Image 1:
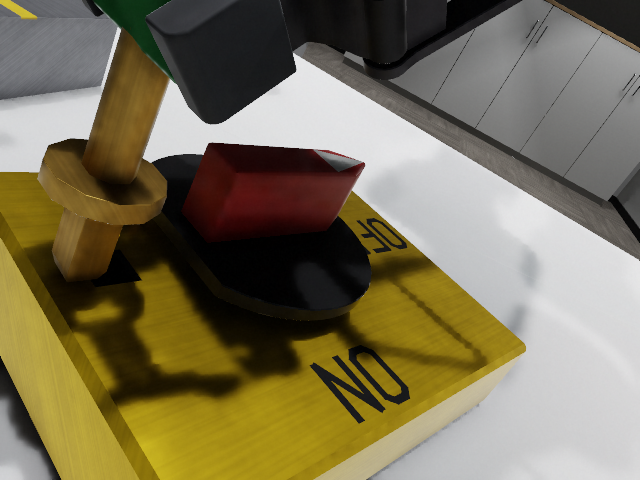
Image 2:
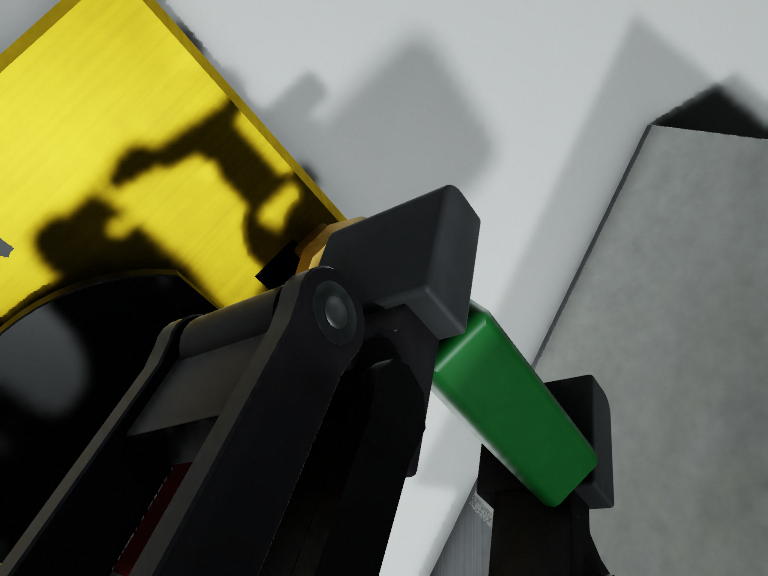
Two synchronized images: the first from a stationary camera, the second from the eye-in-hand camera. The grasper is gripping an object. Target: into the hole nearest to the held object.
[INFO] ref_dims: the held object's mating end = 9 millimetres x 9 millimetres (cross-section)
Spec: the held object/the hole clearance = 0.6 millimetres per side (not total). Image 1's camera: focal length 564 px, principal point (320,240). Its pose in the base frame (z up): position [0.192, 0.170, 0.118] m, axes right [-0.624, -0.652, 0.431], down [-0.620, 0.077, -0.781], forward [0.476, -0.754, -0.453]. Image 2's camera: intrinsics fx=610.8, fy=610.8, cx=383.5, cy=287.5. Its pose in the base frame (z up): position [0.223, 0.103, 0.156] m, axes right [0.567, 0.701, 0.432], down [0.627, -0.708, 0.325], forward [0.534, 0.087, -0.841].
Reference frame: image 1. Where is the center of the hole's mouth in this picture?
(108,267)
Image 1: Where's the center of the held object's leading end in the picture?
(76,270)
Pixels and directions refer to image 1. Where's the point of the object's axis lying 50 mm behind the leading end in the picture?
(143,65)
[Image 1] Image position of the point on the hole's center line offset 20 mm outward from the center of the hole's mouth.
(131,198)
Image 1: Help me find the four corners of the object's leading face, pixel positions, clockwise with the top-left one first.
(51,261), (86,258), (100,280), (65,284)
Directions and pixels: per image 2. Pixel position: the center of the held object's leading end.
(316,246)
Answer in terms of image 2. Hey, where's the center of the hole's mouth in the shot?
(291,274)
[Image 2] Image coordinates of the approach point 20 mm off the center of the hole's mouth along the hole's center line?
(322,305)
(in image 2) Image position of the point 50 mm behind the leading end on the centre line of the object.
(423,336)
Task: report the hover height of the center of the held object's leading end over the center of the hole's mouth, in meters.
0.0010 m
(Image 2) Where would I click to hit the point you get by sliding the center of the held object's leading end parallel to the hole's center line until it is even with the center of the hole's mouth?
(315,245)
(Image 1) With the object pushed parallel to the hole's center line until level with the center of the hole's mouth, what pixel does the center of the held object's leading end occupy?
(75,274)
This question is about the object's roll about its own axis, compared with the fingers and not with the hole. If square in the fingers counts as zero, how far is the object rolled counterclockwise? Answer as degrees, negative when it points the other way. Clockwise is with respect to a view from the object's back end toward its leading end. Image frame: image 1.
-1
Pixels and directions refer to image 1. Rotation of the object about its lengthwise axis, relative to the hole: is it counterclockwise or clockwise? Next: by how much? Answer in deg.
clockwise, 1°
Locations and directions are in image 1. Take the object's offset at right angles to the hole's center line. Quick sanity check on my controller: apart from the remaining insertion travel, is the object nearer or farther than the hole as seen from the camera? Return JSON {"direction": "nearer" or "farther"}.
{"direction": "nearer"}
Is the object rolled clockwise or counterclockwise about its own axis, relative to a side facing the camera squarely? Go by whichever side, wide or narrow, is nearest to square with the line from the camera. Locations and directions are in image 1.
counterclockwise
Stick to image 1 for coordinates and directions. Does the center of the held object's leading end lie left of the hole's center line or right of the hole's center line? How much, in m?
left, 0.0063 m
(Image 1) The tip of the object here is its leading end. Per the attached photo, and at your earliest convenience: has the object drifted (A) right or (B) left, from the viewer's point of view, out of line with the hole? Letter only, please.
B
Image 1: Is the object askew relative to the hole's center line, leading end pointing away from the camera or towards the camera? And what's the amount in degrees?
0°
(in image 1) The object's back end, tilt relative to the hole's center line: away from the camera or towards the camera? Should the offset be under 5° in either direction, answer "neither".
neither
